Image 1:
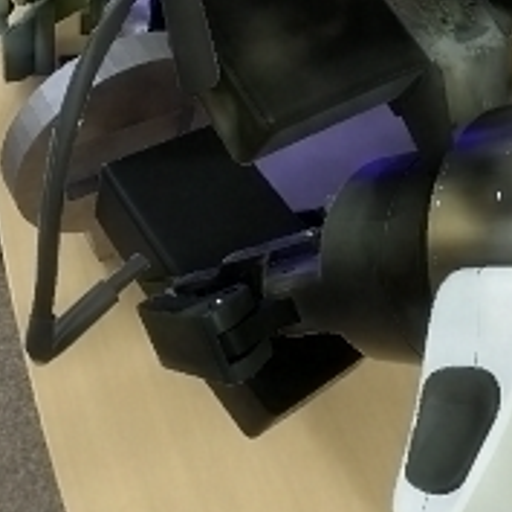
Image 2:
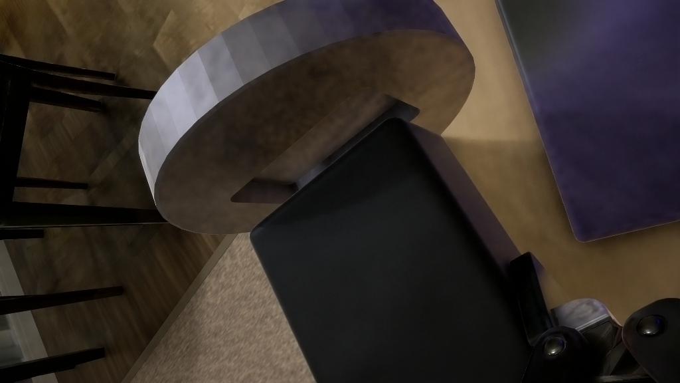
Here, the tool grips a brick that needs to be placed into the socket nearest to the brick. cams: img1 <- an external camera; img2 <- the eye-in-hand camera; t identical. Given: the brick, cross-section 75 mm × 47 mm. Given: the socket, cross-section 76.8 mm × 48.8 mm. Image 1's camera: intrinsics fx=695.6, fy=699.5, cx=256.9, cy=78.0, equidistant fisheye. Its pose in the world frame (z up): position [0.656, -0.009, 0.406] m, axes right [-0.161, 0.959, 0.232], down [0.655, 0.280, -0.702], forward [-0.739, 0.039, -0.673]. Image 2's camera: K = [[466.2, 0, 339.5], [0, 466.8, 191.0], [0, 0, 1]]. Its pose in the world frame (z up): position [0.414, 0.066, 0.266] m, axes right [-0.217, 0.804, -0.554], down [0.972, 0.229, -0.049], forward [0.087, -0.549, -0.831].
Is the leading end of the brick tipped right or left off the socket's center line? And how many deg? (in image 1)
1° left
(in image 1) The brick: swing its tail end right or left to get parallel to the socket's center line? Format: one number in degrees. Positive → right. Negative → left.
-1
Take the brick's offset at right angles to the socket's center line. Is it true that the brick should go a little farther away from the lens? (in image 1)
Yes
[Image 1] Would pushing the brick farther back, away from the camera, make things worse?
No
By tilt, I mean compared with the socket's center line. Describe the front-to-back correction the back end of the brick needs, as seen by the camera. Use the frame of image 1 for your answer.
Leaning toward the camera
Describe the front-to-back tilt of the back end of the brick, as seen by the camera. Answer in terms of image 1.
Leaning away from the camera
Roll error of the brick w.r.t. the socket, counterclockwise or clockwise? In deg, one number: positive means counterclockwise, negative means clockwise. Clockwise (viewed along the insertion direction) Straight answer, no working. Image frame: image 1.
-3
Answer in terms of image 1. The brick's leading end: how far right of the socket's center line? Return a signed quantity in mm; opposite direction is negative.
7.4
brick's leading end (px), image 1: (154, 165)
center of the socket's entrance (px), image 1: (130, 153)
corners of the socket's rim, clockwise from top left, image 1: (68, 147), (196, 103), (183, 158), (66, 203)
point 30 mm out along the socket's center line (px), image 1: (157, 194)
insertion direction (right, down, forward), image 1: [-0.56, -0.66, 0.50]
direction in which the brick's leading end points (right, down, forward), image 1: [-0.59, -0.68, 0.45]
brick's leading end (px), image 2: (343, 180)
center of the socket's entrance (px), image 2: (325, 155)
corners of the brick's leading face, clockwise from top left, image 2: (244, 230), (390, 111), (436, 131), (310, 227)
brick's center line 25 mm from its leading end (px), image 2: (374, 235)
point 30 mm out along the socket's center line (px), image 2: (356, 218)
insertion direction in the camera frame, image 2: [-0.41, -0.85, 0.33]
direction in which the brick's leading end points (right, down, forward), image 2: [-0.46, -0.83, 0.31]
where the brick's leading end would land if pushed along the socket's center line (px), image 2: (326, 146)
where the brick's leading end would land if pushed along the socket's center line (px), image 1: (140, 143)
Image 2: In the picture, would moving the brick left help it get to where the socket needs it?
Yes
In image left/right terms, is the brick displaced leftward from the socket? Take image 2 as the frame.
No
